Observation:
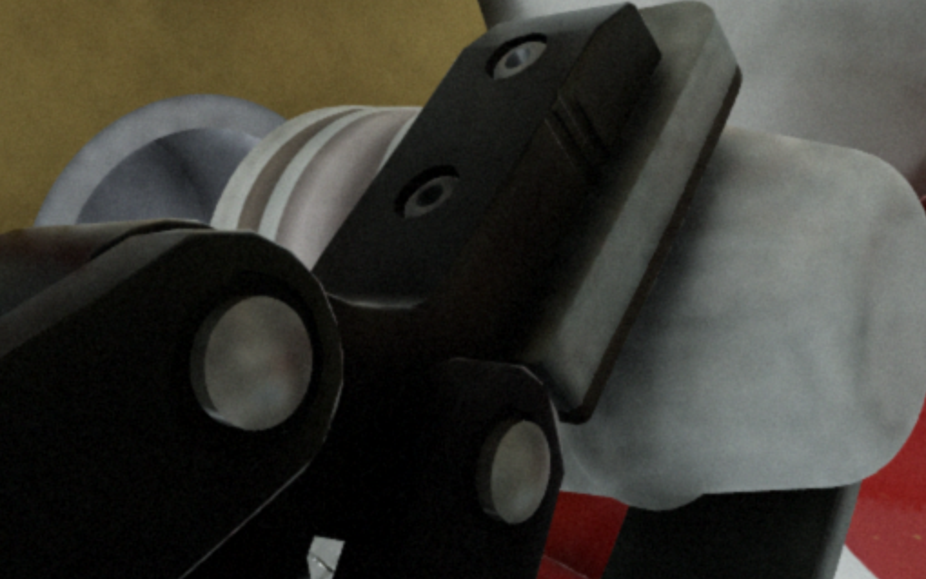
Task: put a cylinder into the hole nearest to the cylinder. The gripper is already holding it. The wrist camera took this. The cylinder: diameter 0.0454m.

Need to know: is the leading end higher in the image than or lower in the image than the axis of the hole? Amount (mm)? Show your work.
Leading end at [352, 283], hole at [213, 283]
Gap along the axis ≈ 31.5 mm
Pushed straight in, it lands at [216, 253]
Its miss has a component of 30.6 px up in the image
Scale that way ≈ 6.64 px/mm
Offset = 30.6 / 6.64 = 4.6 mm
Answer: Higher, 4.6 mm
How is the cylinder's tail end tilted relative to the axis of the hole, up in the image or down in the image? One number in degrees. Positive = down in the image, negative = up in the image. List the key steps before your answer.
Leading end at [352, 283]
50 mm back along its center line: [694, 307]
If it were straight, that would be at [687, 359]
The difference has a component of 52.4 px up in the image
At about 10.27 px/mm, that's 52.4 / 10.27 = 5.1 mm
Its tail end leans asin(5.1 / 50) = 6° that way, so its leading end points down in the image
Answer: -6
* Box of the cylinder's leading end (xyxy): [198, 107, 469, 458]
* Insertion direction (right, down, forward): [-0.75, -0.15, 0.64]
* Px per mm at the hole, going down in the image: 6.6
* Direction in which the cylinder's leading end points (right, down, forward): [-0.77, -0.05, 0.64]
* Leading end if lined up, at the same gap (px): [348, 319]
